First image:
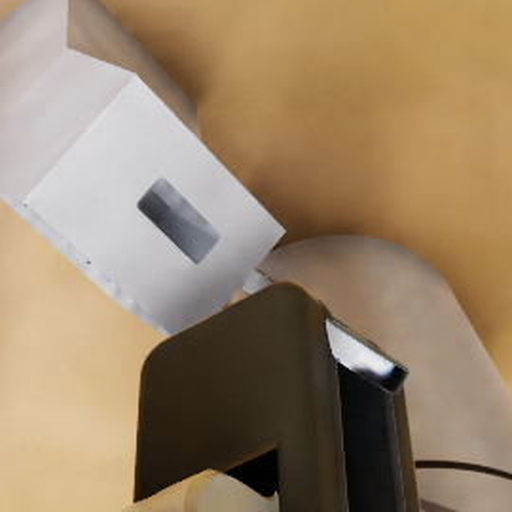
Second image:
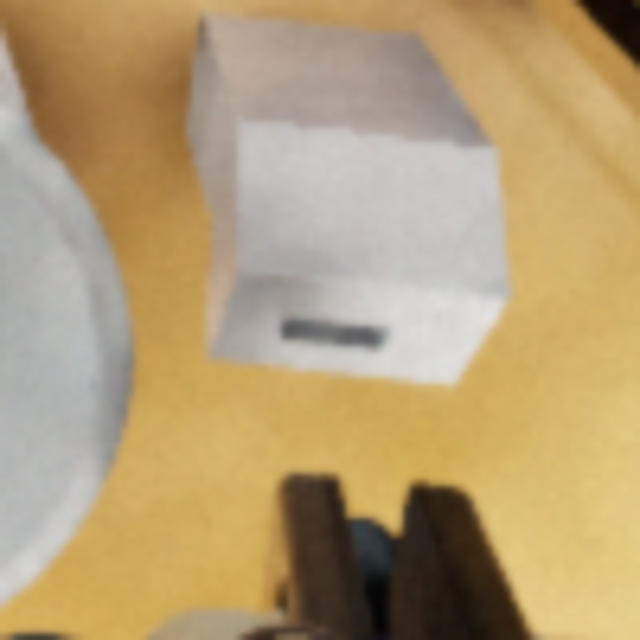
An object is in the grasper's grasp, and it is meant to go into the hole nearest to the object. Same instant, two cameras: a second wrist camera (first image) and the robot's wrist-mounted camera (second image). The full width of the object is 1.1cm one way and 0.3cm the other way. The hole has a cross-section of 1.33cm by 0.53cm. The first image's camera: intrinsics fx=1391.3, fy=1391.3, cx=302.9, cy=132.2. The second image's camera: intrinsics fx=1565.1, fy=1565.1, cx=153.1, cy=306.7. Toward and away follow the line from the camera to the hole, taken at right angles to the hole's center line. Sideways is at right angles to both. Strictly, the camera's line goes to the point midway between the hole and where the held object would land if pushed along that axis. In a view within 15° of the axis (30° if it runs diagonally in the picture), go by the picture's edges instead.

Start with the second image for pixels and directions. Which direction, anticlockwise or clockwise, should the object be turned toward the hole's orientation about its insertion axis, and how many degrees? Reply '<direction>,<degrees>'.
clockwise,11

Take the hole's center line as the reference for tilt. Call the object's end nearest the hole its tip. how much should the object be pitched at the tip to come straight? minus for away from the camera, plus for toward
+4°

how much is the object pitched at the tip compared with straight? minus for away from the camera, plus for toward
-4°

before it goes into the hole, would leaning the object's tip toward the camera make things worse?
no

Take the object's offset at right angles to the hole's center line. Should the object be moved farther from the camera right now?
Yes

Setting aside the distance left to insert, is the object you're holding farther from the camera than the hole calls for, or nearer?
Nearer

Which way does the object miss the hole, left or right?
right

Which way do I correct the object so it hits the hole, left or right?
left

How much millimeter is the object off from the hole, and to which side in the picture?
2.1 mm to the right
